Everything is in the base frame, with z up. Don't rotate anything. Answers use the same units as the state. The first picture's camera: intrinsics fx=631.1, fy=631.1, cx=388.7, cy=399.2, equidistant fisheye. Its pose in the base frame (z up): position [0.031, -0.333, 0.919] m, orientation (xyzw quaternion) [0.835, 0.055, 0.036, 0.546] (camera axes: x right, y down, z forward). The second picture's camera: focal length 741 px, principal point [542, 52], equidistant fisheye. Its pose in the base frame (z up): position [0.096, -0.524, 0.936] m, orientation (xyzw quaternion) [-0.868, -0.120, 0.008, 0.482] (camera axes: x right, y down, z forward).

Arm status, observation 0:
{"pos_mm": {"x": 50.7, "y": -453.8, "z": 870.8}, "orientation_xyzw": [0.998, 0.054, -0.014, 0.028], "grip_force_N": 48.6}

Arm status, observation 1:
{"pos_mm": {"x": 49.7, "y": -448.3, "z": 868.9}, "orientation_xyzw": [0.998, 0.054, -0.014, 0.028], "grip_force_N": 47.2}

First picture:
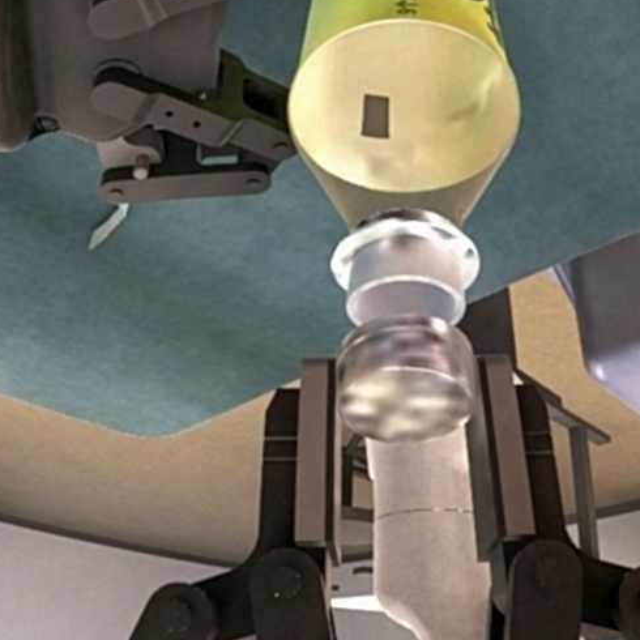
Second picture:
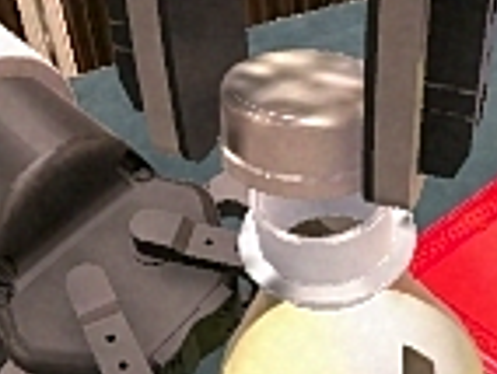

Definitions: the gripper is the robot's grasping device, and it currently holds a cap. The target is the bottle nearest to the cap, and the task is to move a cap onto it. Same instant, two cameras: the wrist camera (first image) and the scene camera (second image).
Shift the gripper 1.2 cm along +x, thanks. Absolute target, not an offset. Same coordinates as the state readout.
{"x": 61.7, "y": -448.3, "z": 868.9}

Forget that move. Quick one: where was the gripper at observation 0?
{"x": 50.7, "y": -453.8, "z": 870.8}
